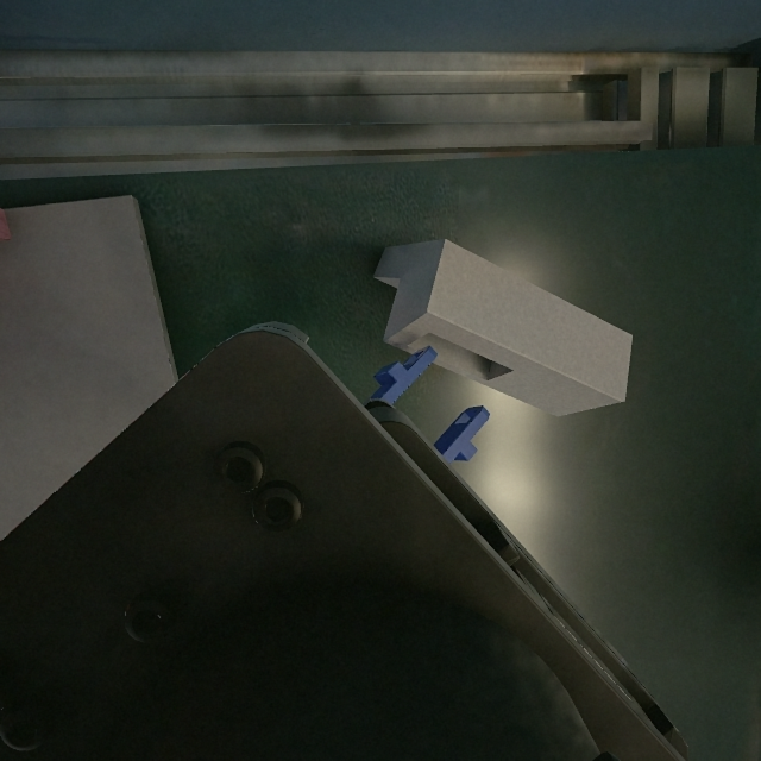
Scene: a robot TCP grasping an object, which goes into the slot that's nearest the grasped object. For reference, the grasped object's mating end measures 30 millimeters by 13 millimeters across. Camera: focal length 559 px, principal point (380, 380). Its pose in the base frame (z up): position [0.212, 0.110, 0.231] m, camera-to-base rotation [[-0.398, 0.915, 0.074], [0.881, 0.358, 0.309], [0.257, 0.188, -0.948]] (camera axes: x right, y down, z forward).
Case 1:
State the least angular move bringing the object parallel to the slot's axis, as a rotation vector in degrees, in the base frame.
[-11, -7, 24]
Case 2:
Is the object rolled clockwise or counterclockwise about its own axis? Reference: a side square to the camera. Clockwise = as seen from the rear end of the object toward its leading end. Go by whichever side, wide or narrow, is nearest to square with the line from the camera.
Clockwise
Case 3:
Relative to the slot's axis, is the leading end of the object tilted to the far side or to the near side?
Far side
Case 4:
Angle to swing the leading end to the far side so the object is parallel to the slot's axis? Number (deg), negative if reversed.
-6.6
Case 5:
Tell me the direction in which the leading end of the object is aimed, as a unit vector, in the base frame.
[-0.85, 0.45, -0.27]
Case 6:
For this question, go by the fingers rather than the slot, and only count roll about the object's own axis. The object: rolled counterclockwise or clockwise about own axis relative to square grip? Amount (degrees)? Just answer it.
1.2° counterclockwise
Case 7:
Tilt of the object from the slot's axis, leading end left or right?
Right
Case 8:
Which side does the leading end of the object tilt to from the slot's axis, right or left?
Right
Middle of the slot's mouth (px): (460, 358)
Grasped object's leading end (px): (454, 381)
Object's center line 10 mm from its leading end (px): (434, 402)
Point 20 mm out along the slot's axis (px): (447, 414)
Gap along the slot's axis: 9 mm
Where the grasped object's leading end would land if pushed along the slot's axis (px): (459, 357)
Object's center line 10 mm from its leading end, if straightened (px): (447, 409)
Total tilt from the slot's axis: 27.4°
